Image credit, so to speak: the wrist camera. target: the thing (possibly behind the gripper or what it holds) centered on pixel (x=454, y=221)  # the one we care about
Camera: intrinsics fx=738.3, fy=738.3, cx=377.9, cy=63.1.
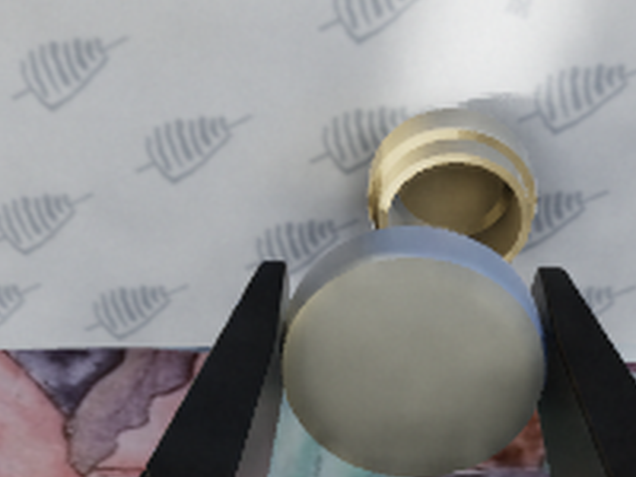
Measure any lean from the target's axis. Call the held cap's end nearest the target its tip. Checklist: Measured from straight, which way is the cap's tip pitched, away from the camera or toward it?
The tip is pitched 5.1° away from the camera.
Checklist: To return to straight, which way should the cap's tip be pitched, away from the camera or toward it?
The tip should be pitched 5.1° toward the camera.
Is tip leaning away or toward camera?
away
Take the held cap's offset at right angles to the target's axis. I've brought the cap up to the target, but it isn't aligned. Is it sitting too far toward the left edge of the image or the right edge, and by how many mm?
The left edge, 9.1 mm
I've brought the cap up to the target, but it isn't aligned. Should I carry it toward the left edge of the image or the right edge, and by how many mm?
The right edge, 9.1 mm
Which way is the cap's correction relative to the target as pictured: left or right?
Right
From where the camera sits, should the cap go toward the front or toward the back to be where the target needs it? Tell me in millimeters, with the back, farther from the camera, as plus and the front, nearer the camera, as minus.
+11.8 mm
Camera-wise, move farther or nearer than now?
Farther
